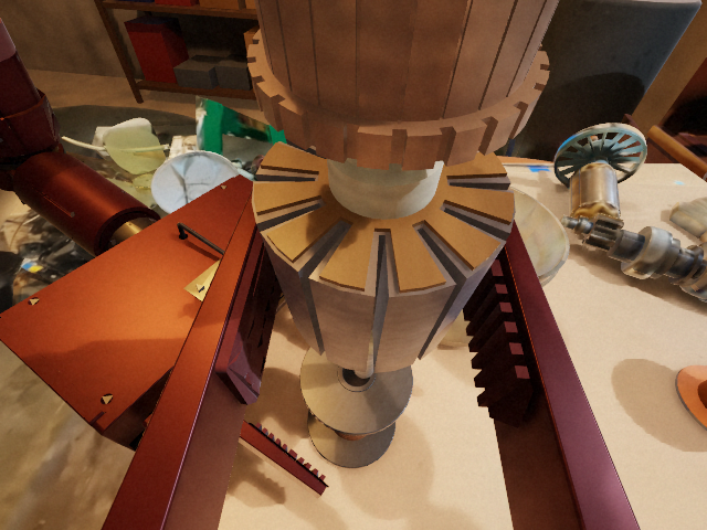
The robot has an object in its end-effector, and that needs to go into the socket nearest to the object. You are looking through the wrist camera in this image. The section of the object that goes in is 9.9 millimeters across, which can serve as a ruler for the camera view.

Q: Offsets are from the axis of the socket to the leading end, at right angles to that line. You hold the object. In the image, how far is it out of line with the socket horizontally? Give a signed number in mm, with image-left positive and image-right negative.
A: -3 mm

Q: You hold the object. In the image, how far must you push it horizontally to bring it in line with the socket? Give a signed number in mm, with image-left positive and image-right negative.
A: +3 mm

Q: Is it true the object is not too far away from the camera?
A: No

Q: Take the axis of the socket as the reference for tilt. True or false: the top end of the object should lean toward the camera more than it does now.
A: False

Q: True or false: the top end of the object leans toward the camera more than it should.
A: True
